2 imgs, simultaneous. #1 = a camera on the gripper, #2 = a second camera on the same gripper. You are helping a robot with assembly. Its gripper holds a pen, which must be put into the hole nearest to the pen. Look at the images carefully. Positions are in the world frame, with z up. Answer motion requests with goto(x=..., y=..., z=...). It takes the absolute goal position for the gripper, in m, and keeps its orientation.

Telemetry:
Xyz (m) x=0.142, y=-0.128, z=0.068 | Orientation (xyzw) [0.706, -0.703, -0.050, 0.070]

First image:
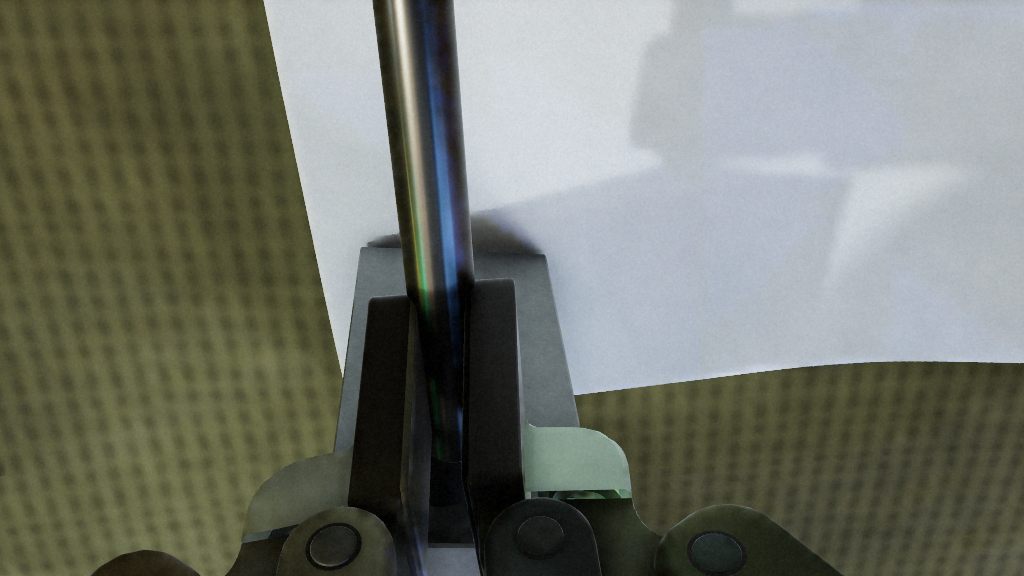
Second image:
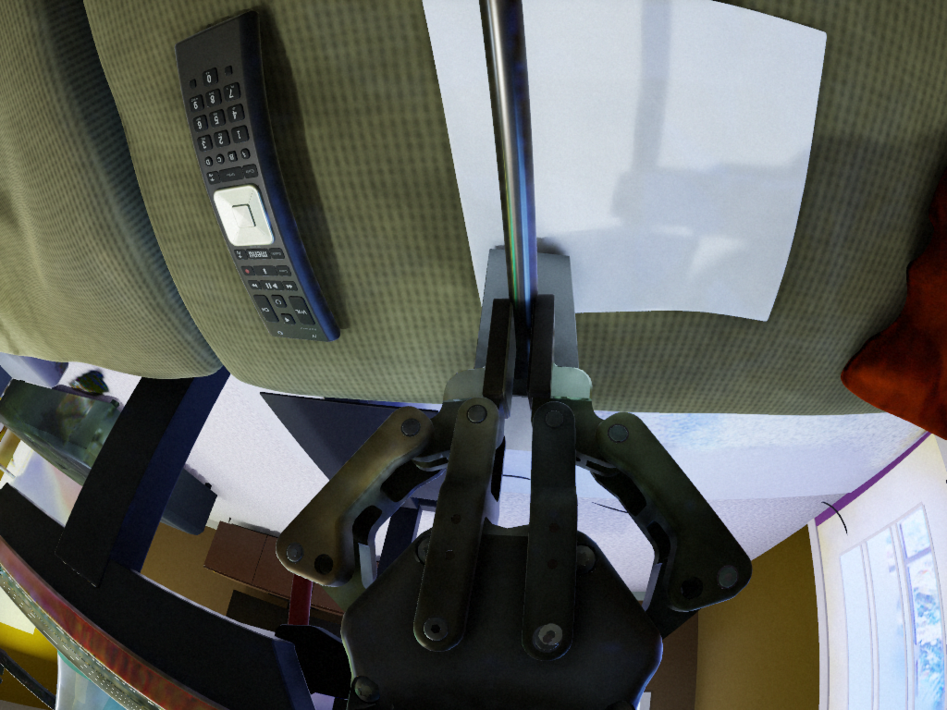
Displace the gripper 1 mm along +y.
goto(x=0.142, y=-0.127, z=0.068)
